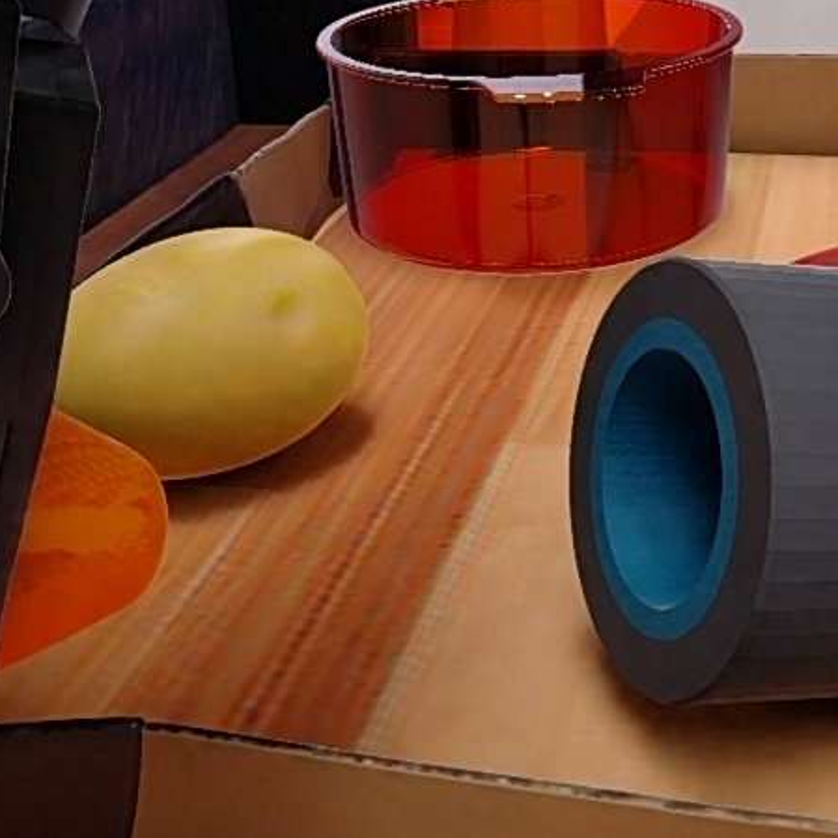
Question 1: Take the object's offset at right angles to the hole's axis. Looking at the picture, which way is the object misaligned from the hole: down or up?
Down
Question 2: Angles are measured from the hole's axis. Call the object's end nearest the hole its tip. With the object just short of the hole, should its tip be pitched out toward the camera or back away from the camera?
Out toward the camera
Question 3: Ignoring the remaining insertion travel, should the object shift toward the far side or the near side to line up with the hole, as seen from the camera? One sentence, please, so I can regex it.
It should shift toward the far side.
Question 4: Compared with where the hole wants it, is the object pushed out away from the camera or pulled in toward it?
Pulled in
